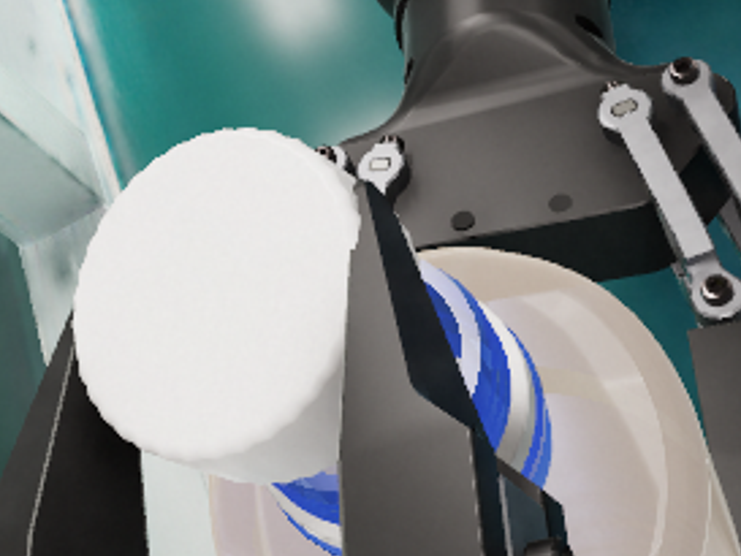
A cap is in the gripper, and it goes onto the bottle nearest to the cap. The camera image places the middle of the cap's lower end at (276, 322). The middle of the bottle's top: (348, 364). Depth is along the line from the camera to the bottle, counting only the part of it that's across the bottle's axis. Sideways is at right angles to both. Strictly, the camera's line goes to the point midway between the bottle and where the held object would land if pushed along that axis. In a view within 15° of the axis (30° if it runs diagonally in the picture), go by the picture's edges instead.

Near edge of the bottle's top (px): (430, 456)
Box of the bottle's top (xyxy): [229, 249, 480, 490]
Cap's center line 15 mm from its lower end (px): (204, 286)
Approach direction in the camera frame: [0.46, 0.49, 0.74]
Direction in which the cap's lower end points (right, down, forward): [0.58, 0.31, 0.76]
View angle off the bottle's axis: 32.1°
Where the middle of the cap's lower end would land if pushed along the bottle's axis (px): (296, 344)
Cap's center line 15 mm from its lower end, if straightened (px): (221, 261)

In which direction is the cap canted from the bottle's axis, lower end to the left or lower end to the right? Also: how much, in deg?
Right, 12.0°

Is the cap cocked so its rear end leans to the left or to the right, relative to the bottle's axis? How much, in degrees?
Left, 12.0°

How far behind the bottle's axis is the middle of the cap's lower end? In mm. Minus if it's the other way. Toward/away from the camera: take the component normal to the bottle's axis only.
6.8

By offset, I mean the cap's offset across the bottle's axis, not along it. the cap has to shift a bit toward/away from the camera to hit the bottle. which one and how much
toward, 6.8 mm

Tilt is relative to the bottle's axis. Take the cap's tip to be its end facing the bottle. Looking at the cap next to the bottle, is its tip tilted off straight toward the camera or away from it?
Its tip is tilted off away from the camera.

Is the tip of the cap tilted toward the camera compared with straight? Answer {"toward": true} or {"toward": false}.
{"toward": false}
